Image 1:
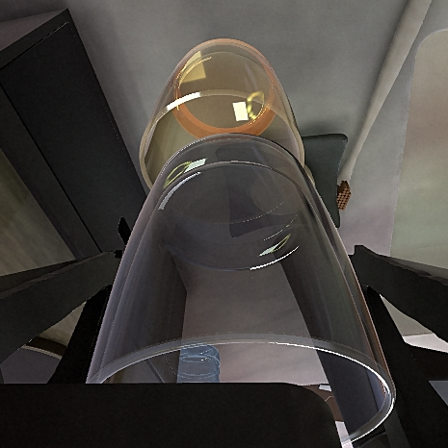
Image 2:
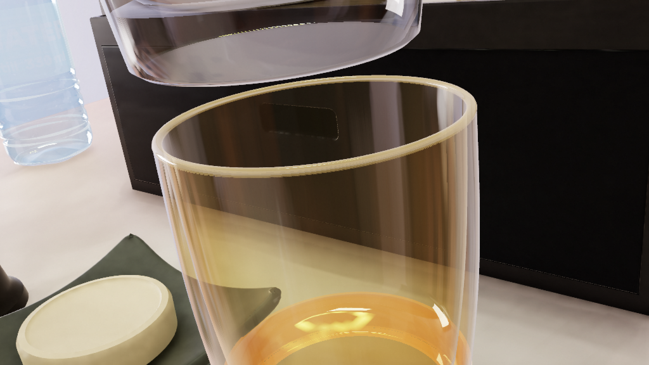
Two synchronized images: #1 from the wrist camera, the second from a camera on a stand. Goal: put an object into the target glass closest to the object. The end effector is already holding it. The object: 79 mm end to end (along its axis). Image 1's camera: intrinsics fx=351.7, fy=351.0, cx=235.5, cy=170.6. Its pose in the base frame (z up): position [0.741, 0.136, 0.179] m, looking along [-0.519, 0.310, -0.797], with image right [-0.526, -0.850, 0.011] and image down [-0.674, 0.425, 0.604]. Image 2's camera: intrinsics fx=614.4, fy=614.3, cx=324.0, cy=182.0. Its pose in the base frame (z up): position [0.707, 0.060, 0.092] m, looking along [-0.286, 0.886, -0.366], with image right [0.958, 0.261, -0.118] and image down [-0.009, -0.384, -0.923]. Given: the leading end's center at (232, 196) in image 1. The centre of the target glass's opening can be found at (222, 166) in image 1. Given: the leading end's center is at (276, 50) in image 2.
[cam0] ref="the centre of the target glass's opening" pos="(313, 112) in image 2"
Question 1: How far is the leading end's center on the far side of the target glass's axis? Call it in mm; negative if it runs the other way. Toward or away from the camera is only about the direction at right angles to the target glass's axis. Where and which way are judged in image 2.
1
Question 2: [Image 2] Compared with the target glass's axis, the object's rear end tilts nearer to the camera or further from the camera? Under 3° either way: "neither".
neither
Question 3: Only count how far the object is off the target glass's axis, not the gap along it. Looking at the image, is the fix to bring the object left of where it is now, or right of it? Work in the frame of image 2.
The fix is to bring it right.
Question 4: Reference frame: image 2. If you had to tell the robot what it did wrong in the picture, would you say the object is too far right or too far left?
I'd say it's too far left.
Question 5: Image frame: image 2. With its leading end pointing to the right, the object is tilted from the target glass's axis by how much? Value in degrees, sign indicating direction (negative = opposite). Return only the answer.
0.2
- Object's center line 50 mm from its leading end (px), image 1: (236, 305)
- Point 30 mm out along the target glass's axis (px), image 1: (220, 215)
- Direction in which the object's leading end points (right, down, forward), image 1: [-0.03, -0.59, 0.81]
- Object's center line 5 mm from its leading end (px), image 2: (272, 26)
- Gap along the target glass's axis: 15 mm
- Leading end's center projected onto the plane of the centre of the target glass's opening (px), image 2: (285, 115)
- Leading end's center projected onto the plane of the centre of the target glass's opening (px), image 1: (232, 174)
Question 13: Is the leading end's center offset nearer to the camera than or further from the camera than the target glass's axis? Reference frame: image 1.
Further
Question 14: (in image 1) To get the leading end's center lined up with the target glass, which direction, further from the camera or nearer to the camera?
Nearer
